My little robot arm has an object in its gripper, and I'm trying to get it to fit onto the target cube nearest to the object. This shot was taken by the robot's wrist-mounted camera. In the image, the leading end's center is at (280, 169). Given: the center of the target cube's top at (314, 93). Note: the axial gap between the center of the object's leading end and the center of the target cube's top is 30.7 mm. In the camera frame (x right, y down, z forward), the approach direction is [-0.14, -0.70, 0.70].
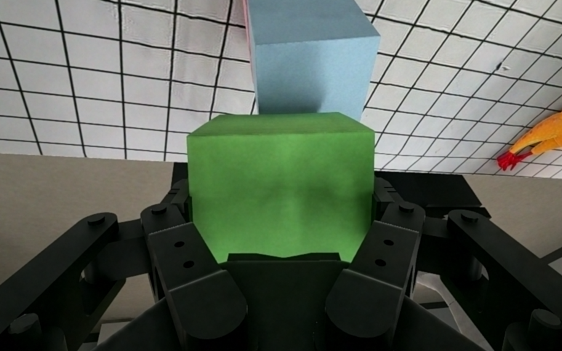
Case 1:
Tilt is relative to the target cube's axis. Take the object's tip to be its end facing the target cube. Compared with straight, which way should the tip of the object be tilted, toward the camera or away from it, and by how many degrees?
Toward the camera, 37°
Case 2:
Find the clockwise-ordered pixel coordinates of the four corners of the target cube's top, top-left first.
(253, 46), (382, 35), (359, 127), (260, 138)
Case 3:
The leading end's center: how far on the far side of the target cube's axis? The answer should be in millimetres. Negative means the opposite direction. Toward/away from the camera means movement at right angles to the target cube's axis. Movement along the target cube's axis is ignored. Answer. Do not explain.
+27
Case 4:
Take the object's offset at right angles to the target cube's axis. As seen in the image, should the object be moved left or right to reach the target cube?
Right
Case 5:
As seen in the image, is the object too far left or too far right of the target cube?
Too far left
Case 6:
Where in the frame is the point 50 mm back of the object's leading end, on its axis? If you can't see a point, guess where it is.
(282, 200)
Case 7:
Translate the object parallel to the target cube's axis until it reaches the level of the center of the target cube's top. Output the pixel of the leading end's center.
(273, 133)
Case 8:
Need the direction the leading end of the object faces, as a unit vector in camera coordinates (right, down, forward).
[-0.02, -0.15, 0.99]
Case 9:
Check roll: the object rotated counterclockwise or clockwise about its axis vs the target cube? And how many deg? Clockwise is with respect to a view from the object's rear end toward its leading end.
clockwise, 2°
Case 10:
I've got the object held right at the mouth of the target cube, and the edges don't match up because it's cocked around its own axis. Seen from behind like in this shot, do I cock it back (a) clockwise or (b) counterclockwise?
b
